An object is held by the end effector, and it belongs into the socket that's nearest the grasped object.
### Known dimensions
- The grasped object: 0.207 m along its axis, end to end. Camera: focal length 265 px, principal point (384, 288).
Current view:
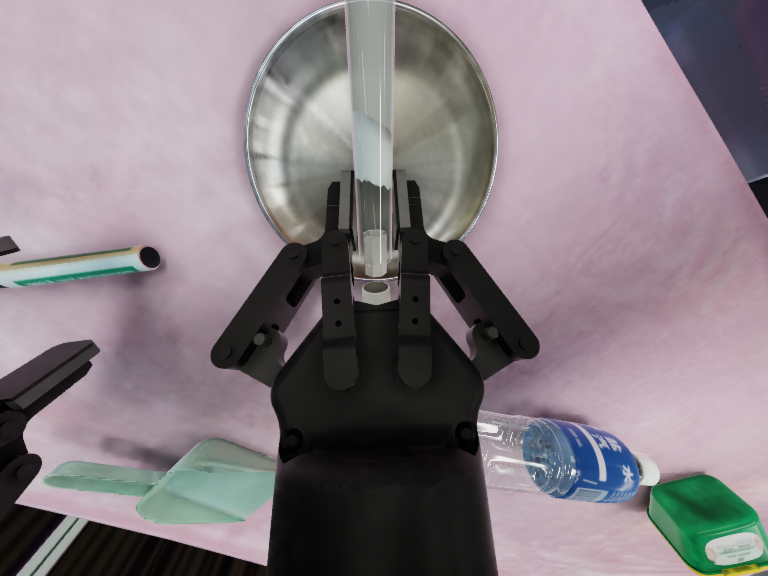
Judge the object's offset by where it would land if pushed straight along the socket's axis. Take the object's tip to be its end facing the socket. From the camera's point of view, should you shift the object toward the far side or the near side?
The near side
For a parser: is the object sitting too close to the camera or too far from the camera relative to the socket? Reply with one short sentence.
It is too far from the camera.
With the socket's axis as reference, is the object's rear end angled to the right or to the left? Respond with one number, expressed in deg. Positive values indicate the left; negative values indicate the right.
-2
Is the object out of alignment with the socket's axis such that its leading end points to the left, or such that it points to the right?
left
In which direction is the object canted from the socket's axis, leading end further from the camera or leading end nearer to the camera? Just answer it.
further
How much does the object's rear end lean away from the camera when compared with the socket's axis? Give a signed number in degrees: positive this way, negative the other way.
-5
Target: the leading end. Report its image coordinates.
(375, 271)
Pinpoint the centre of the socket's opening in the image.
(375, 287)
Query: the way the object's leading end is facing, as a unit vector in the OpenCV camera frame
[0.00, 0.84, 0.54]
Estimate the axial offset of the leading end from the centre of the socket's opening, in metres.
0.008
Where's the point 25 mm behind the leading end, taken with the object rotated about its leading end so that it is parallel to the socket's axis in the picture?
(373, 234)
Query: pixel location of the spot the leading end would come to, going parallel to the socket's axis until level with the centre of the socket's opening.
(376, 282)
